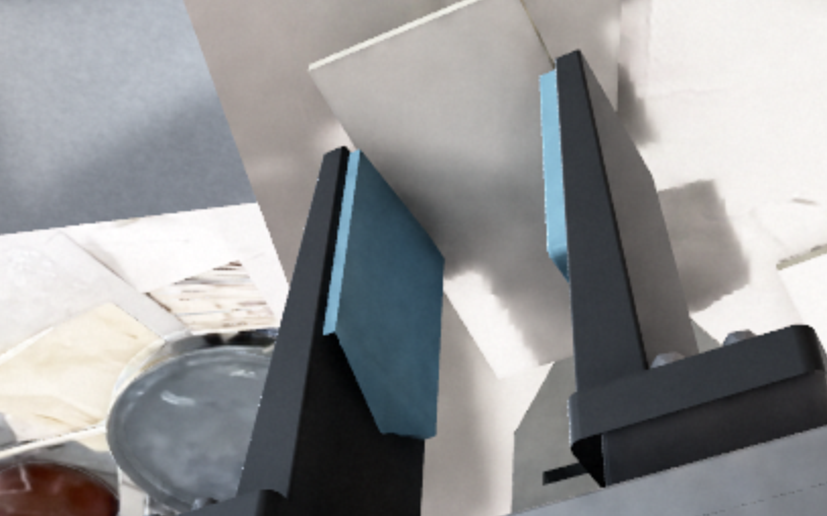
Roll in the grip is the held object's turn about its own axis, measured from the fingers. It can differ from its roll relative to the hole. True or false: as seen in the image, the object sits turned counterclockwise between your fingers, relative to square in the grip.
True
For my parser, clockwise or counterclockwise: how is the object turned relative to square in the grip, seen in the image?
counterclockwise
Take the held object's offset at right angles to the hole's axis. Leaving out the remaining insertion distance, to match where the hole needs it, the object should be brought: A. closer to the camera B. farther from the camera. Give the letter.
A
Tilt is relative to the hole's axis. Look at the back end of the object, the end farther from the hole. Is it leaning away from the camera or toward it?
Away
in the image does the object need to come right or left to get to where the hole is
left
